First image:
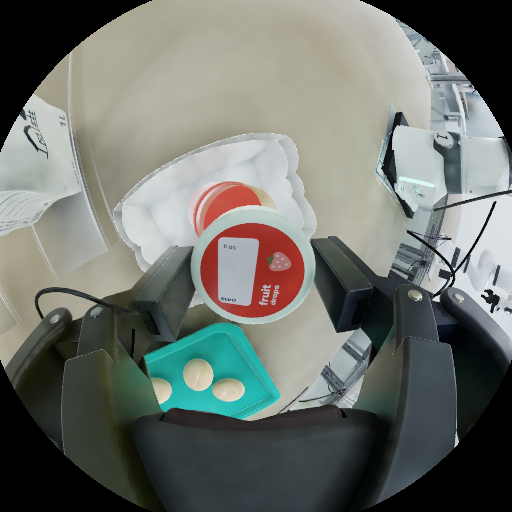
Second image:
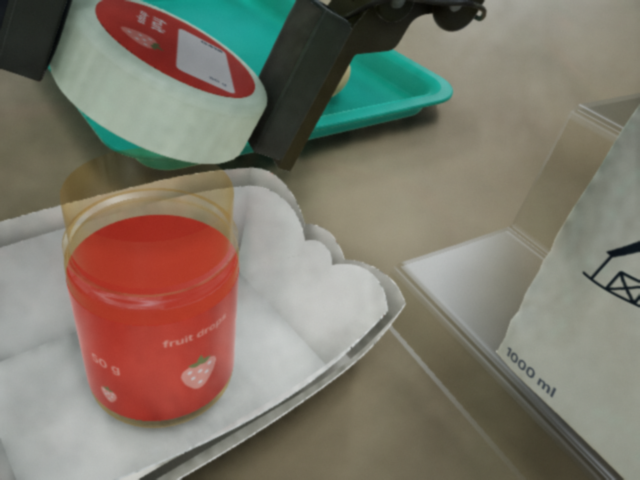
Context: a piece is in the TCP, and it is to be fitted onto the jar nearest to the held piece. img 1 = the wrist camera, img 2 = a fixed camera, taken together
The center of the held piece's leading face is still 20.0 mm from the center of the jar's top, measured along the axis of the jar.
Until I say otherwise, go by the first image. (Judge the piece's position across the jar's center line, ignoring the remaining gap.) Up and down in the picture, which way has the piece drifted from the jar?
Down

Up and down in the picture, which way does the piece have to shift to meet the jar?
Up

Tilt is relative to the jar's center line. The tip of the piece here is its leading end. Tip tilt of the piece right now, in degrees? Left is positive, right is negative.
-25°
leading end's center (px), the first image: (253, 260)
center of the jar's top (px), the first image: (244, 226)
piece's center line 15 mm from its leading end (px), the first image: (252, 273)
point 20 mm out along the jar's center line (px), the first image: (259, 234)
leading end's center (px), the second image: (154, 103)
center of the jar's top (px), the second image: (150, 189)
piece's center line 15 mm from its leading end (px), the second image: (175, 56)
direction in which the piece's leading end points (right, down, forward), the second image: [-0.52, 0.72, 0.46]
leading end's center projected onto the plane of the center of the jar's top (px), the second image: (158, 163)
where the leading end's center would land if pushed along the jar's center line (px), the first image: (239, 248)

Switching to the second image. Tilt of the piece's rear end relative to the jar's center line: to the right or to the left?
right
